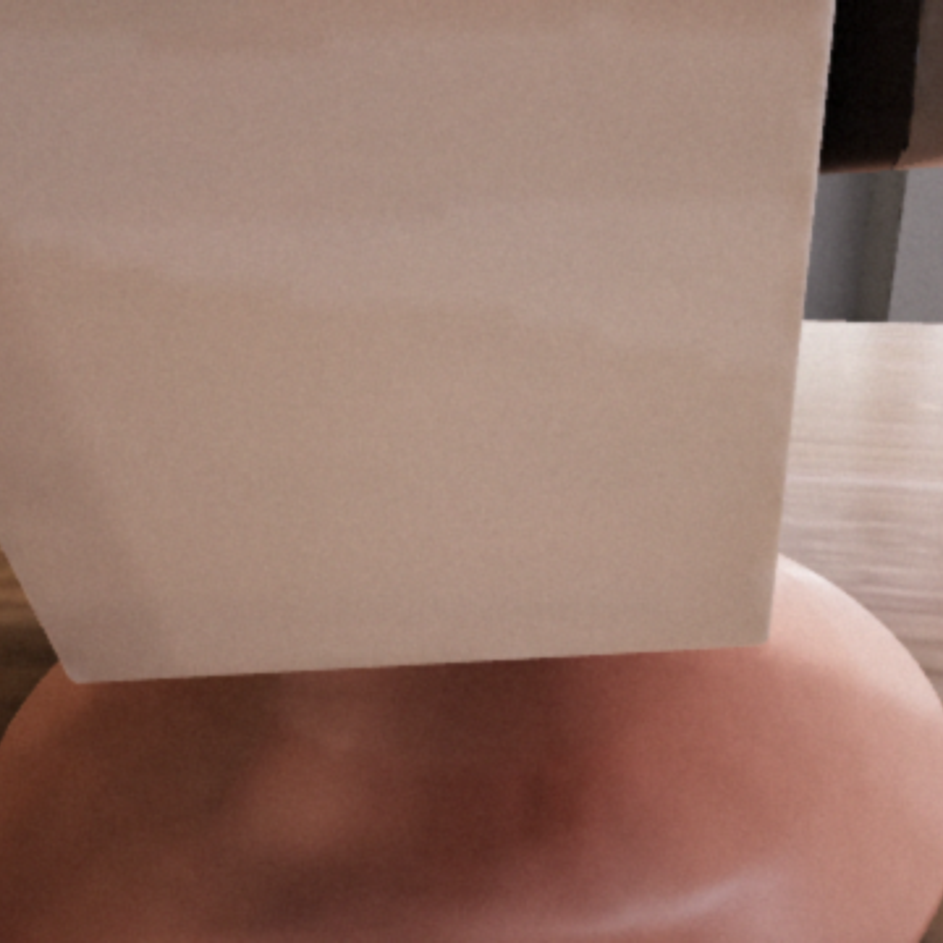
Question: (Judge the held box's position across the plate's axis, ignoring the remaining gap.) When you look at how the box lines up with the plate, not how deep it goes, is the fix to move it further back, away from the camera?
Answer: Yes

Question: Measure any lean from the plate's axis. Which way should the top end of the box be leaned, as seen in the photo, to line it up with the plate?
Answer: Right

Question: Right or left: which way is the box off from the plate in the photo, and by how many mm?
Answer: Left, 3 mm

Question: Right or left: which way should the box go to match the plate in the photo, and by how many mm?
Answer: Right, 3 mm

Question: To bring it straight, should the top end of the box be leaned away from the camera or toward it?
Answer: Lean it 12.2 degrees away from the camera.
